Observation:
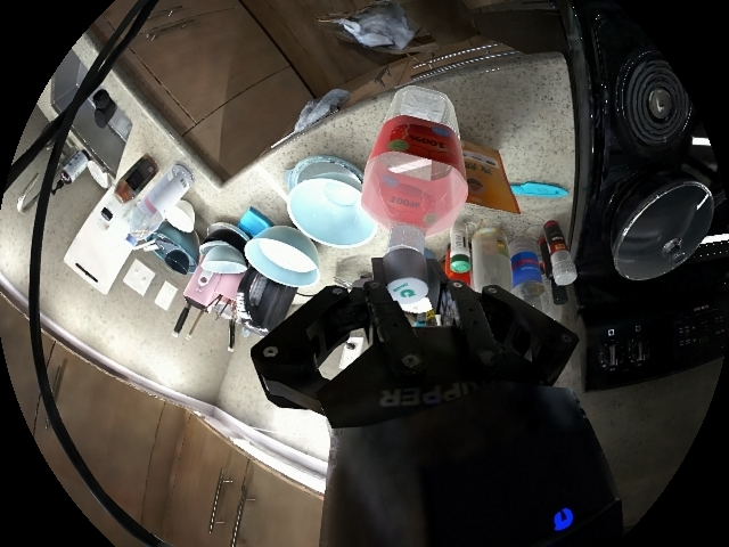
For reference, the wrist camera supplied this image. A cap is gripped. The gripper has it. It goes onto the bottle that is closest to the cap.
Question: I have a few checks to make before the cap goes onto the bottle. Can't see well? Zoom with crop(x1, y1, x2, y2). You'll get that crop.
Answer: crop(370, 190, 490, 310)
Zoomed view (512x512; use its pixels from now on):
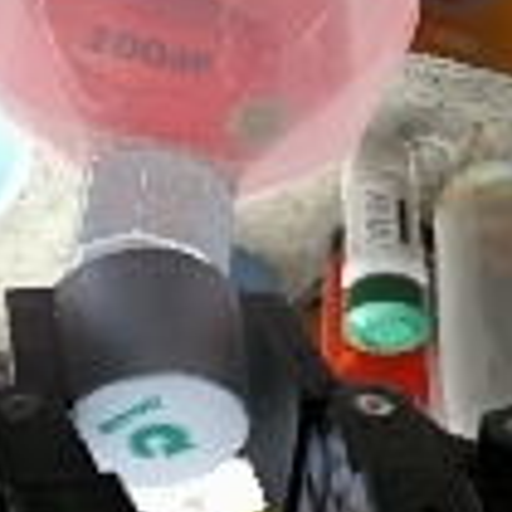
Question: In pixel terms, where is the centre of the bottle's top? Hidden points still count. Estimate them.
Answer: [143, 285]
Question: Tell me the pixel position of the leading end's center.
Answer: [138, 320]
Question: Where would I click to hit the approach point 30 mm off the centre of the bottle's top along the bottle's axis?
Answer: [118, 443]
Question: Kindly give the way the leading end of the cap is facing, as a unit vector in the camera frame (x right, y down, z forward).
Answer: [0.00, -0.75, 0.66]
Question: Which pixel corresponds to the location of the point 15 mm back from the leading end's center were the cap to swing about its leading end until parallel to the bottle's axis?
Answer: [125, 399]
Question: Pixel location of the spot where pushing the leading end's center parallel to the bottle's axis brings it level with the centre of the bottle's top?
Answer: [143, 284]
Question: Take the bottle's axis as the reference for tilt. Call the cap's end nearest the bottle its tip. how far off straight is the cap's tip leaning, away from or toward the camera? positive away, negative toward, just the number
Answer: +8°
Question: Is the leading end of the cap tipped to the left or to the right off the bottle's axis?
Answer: Left
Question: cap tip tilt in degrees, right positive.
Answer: -12
